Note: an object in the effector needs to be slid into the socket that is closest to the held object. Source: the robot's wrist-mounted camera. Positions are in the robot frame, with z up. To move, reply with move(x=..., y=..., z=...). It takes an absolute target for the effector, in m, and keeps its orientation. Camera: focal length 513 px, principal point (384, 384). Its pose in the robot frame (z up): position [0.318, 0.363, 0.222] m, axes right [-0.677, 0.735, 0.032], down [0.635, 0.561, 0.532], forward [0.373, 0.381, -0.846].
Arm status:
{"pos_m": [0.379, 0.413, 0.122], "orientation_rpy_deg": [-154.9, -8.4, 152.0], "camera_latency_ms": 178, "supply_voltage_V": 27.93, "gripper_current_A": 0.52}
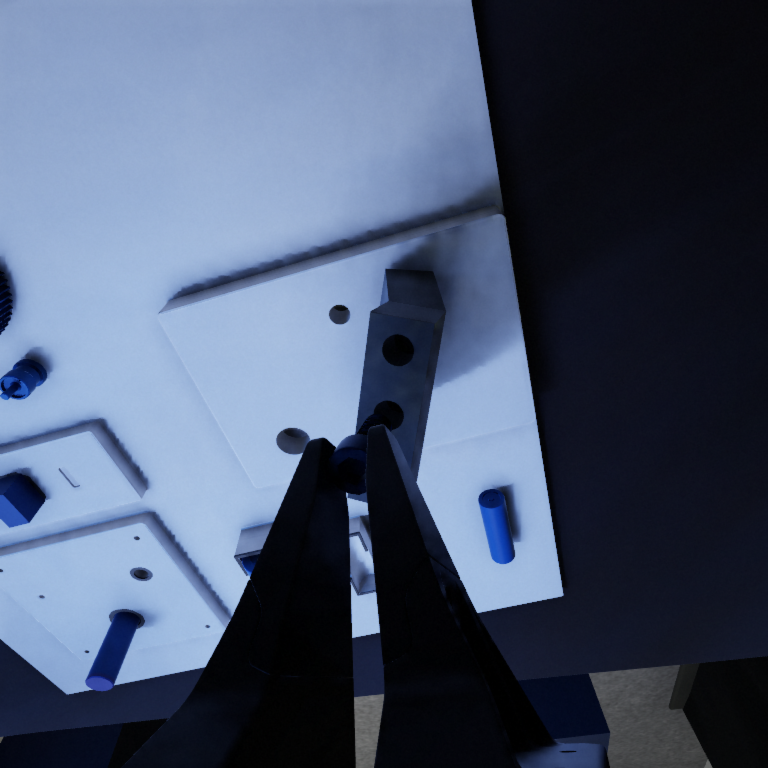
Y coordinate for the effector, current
0.413 m

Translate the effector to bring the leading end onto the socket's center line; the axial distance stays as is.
move(x=0.383, y=0.414, z=0.123)

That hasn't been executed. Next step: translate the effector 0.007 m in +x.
move(x=0.386, y=0.413, z=0.122)
